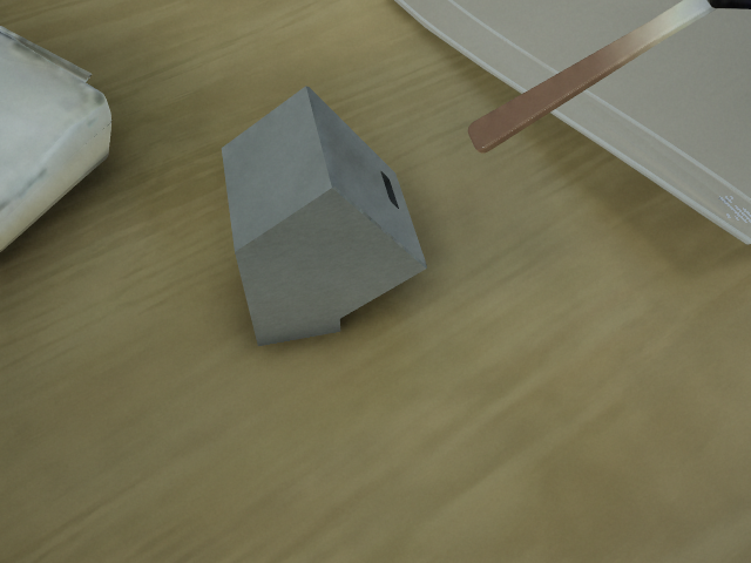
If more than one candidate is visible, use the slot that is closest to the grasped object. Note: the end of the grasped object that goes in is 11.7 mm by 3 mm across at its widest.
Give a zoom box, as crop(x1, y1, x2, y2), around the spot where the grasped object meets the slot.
crop(340, 0, 630, 290)
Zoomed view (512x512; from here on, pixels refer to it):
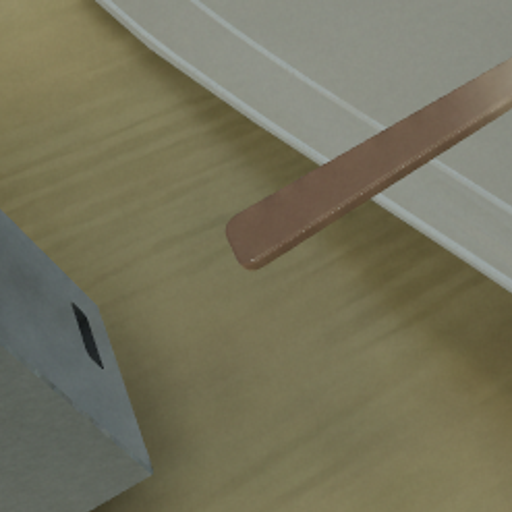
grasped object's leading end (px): [233, 250]
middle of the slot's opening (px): [87, 335]
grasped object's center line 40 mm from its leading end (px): [446, 121]
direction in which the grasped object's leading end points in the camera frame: [-0.83, 0.46, 0.33]
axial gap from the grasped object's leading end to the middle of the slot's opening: 29.7 mm
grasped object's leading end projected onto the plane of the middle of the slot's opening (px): [92, 339]
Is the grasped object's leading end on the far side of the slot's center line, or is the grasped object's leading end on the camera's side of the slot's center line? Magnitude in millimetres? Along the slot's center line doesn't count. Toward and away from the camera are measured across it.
far side, 1.6 mm
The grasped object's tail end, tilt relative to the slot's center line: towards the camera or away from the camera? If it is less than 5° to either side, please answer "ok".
ok
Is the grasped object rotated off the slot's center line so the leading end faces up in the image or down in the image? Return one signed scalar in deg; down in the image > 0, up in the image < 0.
-1
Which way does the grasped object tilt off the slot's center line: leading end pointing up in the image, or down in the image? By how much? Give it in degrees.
up, 1°
